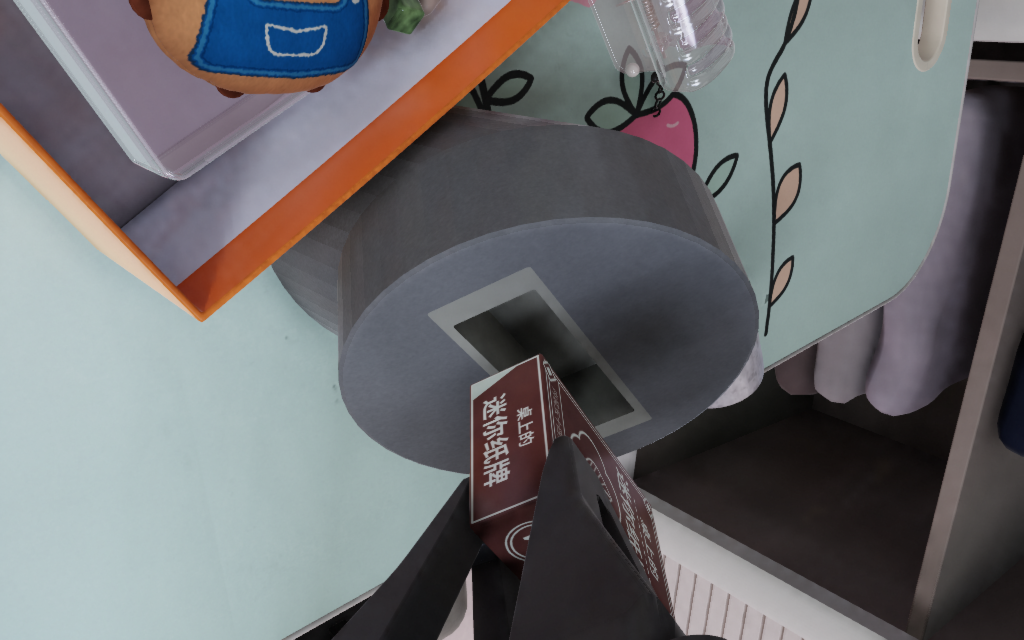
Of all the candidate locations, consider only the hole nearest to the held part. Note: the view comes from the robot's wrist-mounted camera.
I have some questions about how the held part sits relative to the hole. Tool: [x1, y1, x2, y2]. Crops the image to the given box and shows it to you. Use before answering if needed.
[340, 210, 750, 620]
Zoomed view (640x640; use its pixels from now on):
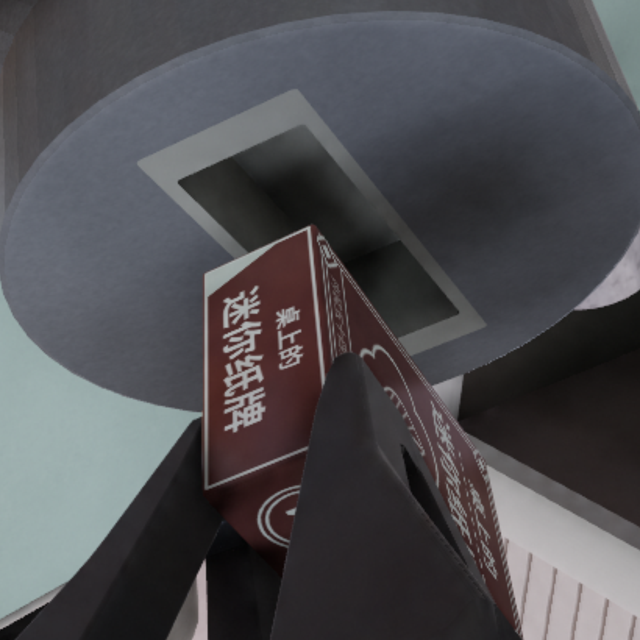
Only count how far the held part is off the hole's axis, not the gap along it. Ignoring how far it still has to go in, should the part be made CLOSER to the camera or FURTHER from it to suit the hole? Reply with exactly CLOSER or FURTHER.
CLOSER
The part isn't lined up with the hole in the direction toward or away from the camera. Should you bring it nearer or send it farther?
Nearer
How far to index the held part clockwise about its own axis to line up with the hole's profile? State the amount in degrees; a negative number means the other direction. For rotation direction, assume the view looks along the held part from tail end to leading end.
1
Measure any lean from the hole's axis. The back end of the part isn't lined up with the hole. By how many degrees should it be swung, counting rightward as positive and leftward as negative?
+4°
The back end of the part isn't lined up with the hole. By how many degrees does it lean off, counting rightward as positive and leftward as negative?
-4°
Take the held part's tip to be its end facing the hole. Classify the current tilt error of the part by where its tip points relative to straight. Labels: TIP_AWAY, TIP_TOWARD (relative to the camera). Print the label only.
TIP_AWAY
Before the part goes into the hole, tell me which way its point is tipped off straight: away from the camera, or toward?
Away
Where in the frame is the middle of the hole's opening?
(331, 253)
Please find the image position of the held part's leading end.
(353, 372)
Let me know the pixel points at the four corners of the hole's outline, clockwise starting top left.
(175, 181), (304, 123), (460, 313), (352, 355)
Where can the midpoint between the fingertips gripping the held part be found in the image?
(295, 415)
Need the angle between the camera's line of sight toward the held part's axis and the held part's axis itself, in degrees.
47°
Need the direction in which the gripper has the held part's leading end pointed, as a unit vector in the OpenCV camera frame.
[-0.04, -0.61, 0.79]
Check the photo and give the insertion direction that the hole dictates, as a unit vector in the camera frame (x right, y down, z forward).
[-0.14, -0.77, 0.63]
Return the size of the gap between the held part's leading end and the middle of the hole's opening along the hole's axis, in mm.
21.0 mm
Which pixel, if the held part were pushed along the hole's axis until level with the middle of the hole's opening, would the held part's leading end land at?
(330, 264)
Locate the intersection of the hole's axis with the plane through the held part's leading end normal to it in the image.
(354, 361)
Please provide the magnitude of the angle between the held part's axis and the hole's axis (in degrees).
14°
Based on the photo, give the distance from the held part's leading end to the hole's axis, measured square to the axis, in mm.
3.2 mm
